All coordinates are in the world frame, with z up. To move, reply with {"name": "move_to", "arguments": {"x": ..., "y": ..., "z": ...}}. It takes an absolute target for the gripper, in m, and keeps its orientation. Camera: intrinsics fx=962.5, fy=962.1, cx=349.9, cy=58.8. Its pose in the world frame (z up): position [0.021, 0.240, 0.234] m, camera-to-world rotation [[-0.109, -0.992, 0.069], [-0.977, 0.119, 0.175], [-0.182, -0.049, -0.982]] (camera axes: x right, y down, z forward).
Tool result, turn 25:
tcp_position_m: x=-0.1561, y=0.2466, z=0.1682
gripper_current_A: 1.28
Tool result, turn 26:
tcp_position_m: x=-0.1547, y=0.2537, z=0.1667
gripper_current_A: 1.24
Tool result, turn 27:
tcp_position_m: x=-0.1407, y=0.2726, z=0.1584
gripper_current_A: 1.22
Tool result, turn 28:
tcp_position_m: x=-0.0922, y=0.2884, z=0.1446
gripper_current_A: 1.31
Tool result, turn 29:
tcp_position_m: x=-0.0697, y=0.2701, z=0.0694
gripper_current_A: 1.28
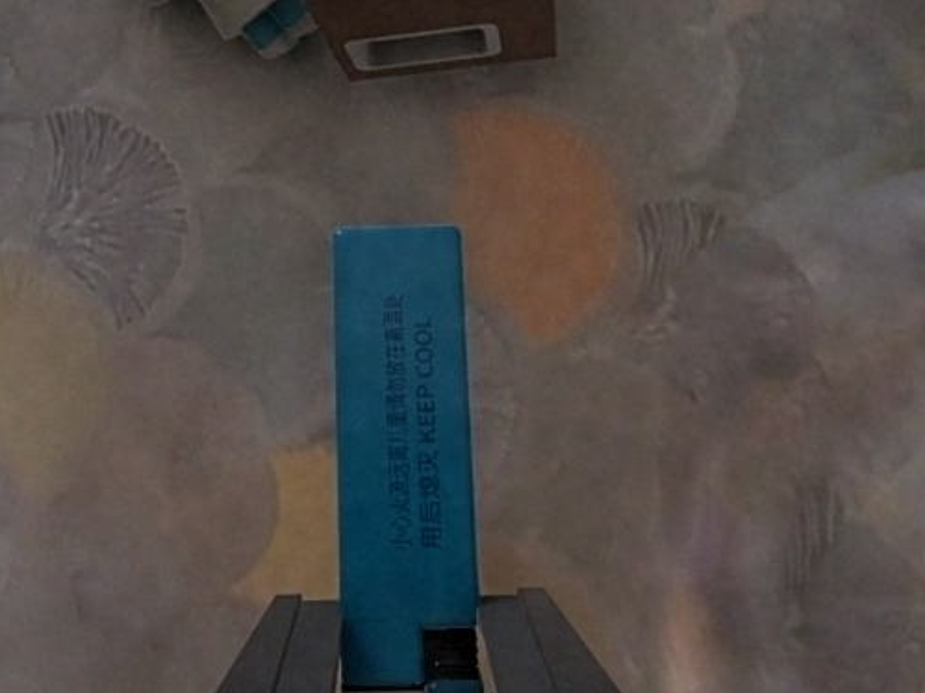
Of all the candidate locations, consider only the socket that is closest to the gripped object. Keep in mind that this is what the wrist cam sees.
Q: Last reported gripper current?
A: 1.28 A
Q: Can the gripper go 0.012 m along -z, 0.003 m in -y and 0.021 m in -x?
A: {"name": "move_to", "arguments": {"x": -0.0907, "y": 0.2671, "z": 0.0574}}
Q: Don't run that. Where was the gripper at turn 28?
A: x=-0.0922, y=0.2884, z=0.1446
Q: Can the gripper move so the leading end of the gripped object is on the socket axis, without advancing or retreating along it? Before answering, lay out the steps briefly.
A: Now at x=-0.0697, y=0.2701, z=0.0694
Move by x=-0.0003, y=-0.0075, z=-0.0008
x: -0.0697 - 0.0003 = -0.0700
y: 0.2701 - 0.0075 = 0.2626
z: 0.0694 - 0.0008 = 0.0686
Answer: {"name": "move_to", "arguments": {"x": -0.0700, "y": 0.2626, "z": 0.0686}}
